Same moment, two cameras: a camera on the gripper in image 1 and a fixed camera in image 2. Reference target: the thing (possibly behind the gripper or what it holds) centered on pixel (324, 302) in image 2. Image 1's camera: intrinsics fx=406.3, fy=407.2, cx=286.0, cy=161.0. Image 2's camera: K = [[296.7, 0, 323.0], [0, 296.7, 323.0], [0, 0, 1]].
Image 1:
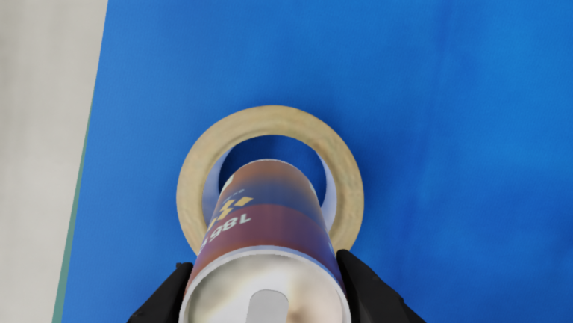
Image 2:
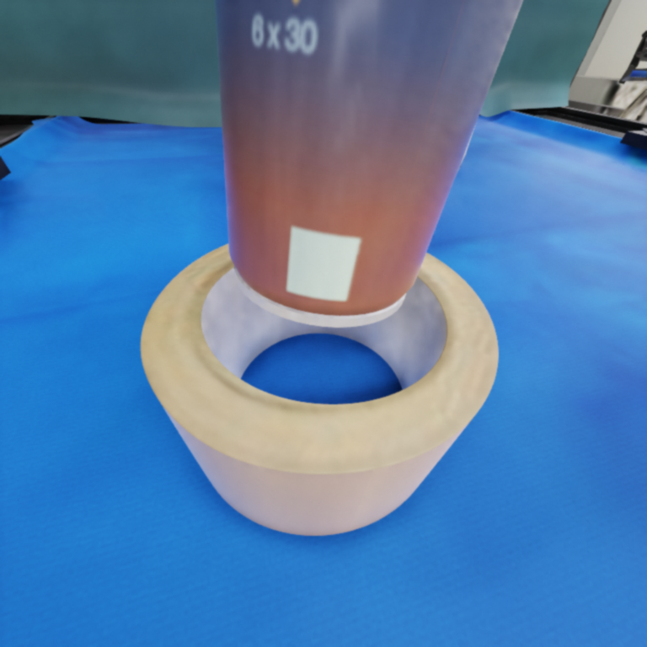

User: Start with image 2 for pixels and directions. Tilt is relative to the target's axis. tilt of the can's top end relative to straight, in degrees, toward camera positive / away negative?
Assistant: -6°

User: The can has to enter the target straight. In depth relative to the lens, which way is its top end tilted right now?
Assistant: Away from the lens

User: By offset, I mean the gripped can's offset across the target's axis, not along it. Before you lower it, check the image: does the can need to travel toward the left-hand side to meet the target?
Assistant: No

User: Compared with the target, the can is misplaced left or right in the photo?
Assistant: Left

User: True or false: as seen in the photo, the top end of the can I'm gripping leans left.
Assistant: False

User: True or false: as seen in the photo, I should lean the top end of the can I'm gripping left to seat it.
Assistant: True
